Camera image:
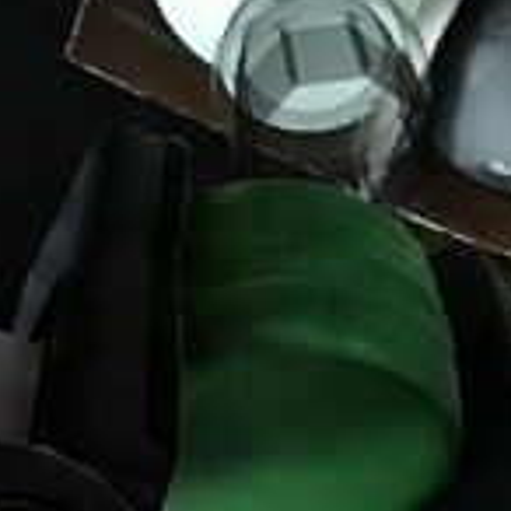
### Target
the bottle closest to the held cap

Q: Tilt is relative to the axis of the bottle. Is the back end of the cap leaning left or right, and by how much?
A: Left, 3°
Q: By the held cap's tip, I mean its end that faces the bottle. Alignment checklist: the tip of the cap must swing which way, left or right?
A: left
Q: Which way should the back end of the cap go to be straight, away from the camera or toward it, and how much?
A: Toward the camera, 4 degrees.
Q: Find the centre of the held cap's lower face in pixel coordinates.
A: (276, 295)
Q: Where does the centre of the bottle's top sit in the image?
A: (339, 156)
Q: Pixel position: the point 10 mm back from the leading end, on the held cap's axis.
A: (282, 386)
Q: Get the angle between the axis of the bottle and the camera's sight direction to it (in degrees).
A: 32
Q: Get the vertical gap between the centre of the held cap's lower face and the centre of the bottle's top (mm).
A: 21.1
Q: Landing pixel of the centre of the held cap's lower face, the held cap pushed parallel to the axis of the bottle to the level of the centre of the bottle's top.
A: (262, 163)
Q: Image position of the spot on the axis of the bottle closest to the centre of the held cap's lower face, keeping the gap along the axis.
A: (371, 285)
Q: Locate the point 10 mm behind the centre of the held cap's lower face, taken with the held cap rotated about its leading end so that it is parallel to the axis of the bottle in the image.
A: (286, 379)
